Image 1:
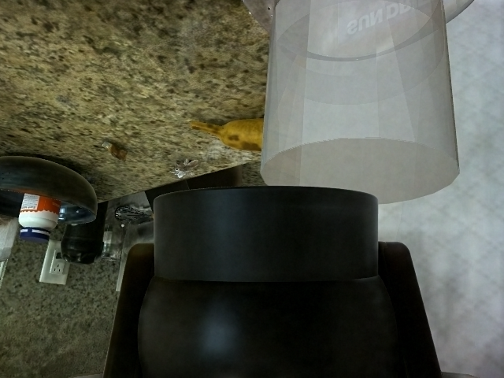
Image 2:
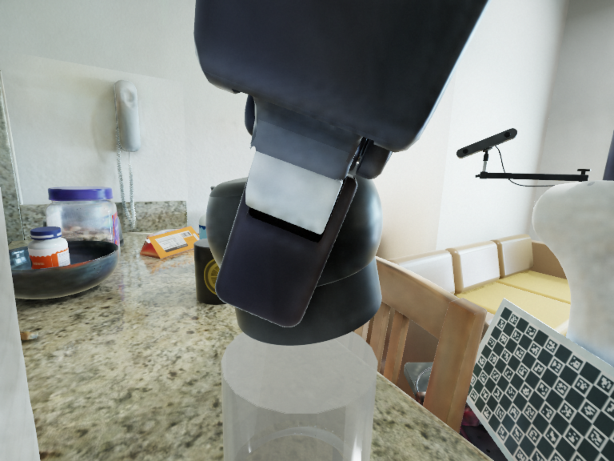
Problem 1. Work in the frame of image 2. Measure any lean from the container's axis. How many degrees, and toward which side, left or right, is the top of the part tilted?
10 degrees, left
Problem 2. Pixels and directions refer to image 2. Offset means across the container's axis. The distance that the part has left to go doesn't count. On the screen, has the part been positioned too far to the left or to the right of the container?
It has been positioned too far to the right.
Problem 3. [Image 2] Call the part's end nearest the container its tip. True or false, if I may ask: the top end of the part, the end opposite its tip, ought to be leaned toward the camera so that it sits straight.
False
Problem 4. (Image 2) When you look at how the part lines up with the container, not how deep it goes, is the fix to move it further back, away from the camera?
No
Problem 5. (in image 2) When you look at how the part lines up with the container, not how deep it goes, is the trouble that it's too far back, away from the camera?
Yes
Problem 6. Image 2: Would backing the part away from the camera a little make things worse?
Yes
